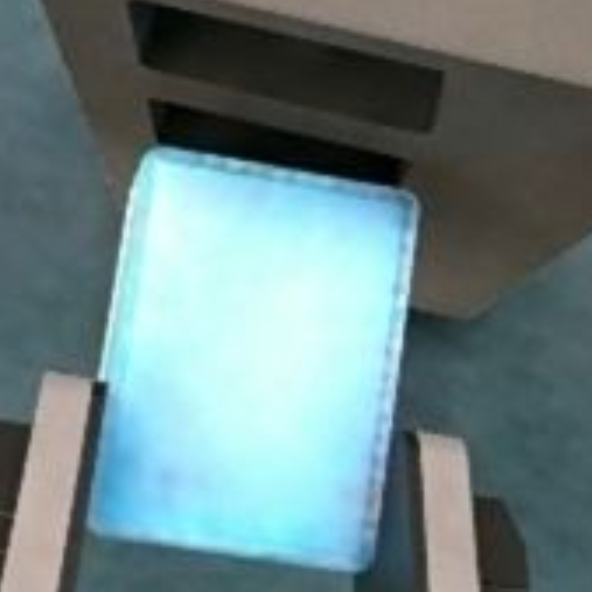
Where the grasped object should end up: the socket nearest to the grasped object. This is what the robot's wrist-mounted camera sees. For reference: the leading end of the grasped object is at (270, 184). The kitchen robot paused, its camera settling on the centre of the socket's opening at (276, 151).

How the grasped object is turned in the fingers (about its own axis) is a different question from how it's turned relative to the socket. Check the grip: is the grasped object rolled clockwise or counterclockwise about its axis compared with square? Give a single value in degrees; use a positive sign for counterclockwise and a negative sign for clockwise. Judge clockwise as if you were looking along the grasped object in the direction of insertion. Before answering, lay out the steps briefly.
Across its leading end, its midline runs from (139, 161) to (398, 207)
Square in the fingers, that would run from (139, 161) to (398, 206)
So it's rolled about 1° clockwise
Final answer: -1
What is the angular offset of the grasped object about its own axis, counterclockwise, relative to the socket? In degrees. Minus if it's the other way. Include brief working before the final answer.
Across its leading end, its midline runs from (139, 161) to (398, 207)
Matched to the socket, that would run from (139, 164) to (401, 203)
So it's rolled about 8° clockwise
Final answer: -8
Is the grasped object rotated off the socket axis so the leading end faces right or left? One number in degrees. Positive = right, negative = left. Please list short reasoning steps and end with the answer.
Leading end at (270, 184)
30 mm back along its center line: (232, 437)
If it were straight, that would be at (209, 433)
The difference has a component of 23.9 px right
At about 8.74 px/mm, that's 23.9 / 8.74 = 2.7 mm
Its rear end leans asin(2.7 / 30) = 5° that way, so its leading end points left
Final answer: -5
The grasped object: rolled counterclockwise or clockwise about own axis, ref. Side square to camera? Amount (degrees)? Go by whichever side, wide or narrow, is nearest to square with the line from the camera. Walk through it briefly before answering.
Across its leading end, its midline runs from (139, 161) to (398, 207)
Square to the camera, that would run from (139, 164) to (401, 203)
So it's rolled about 8° clockwise
Final answer: clockwise, 8°
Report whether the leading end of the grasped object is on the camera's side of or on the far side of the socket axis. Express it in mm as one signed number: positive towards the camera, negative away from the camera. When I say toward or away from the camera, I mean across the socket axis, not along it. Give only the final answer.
8.4
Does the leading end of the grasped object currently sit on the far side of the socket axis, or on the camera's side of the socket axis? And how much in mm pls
camera's side, 8.4 mm
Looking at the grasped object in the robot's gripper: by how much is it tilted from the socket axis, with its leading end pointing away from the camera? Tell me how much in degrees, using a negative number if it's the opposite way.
0
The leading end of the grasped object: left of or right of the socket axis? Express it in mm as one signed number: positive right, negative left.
0.2
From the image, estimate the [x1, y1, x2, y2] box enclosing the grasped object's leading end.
[133, 140, 423, 222]
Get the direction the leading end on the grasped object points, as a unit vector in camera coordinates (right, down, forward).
[0.15, -0.97, 0.19]
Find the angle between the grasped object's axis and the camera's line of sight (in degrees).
78°
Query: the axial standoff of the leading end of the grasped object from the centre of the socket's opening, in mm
6.1 mm
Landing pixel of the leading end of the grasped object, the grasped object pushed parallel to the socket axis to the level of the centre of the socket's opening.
(282, 136)
